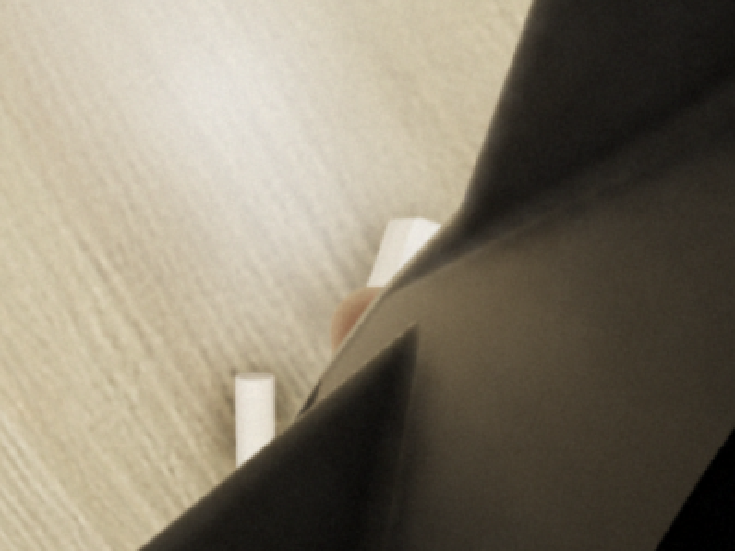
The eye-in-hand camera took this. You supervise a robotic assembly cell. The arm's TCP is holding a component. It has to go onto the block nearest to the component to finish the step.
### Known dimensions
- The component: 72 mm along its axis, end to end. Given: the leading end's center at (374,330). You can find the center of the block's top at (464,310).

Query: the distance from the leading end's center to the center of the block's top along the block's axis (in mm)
0.3

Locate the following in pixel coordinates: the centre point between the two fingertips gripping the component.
(432,360)

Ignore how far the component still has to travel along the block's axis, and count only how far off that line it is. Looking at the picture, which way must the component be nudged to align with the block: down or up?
Up

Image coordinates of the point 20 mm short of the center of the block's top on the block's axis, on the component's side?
(496,322)

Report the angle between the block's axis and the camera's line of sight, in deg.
17.4

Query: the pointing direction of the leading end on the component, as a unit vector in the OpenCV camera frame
[-0.14, -0.14, 0.98]

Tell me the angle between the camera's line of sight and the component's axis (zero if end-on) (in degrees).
12.2

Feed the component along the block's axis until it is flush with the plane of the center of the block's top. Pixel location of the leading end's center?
(373,330)

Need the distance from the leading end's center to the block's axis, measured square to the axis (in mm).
18.2
